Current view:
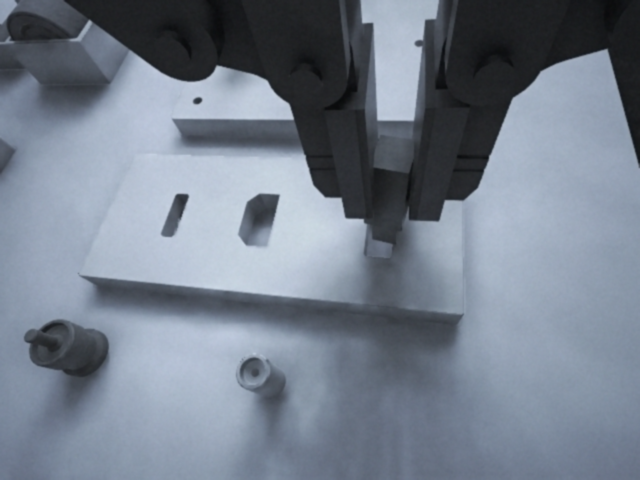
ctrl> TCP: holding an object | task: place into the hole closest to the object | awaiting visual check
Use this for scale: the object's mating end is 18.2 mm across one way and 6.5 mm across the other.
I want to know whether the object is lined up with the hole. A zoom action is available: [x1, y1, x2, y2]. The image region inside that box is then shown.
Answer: [300, 140, 480, 320]
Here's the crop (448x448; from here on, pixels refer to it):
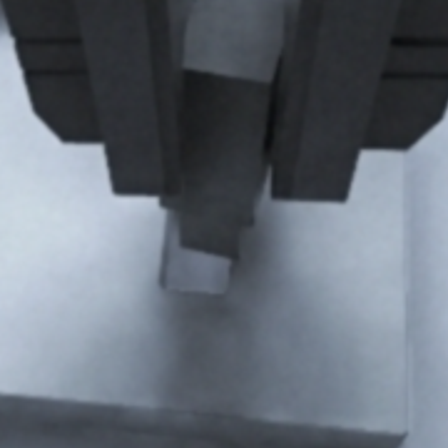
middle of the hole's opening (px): (199, 214)
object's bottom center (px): (229, 184)
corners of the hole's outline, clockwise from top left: (174, 142), (239, 145), (227, 292), (158, 287)
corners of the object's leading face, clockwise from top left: (221, 115), (277, 125), (238, 260), (179, 247)
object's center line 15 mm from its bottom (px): (232, 104)
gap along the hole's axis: 3.9 mm
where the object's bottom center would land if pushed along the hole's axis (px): (229, 202)
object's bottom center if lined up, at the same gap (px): (199, 197)
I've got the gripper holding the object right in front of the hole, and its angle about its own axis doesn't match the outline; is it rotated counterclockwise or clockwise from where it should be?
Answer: It's rotated 10° clockwise from where it should be.
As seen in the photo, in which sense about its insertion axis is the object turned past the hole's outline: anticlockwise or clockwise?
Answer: clockwise
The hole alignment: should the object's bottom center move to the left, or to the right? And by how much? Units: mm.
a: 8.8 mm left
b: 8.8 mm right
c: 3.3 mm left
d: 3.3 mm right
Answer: c
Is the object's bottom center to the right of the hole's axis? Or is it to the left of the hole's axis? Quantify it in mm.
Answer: 3.3 mm right
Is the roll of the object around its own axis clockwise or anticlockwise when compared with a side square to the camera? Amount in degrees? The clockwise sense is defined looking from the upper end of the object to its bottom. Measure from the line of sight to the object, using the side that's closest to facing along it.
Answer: 13° clockwise
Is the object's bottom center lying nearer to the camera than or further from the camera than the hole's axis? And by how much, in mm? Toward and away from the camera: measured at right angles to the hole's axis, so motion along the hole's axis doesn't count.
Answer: 1.6 mm further
